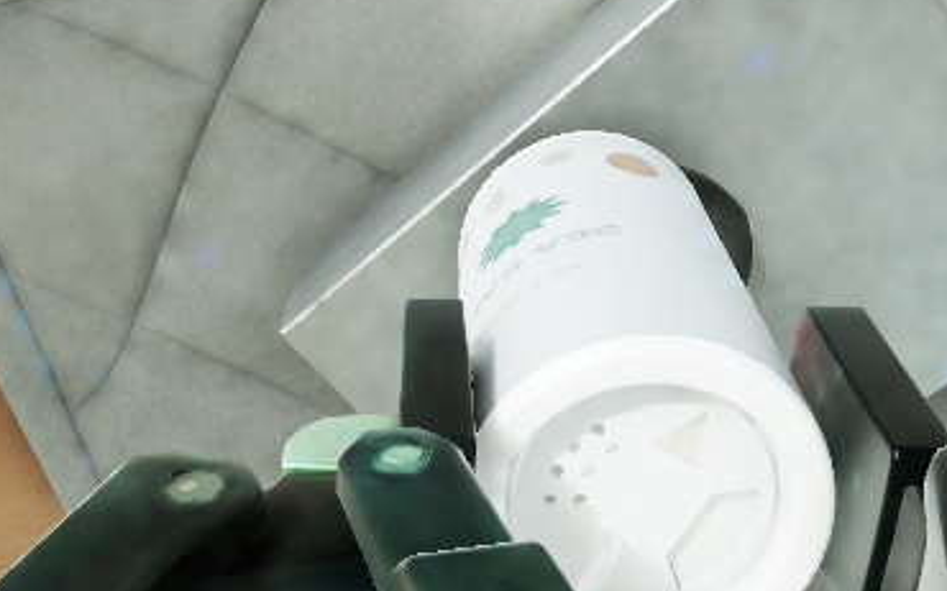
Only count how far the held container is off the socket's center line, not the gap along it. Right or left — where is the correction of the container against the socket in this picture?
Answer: Right

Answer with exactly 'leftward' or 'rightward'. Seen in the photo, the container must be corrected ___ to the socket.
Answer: rightward

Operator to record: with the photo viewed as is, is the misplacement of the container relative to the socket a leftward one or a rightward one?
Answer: Leftward

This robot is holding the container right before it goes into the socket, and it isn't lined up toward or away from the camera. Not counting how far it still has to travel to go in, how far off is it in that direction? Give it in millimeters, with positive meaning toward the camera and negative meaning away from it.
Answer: +9.8 mm

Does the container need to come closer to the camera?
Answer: No.

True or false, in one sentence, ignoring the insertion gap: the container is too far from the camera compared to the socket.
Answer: False, it is not too far from the camera.
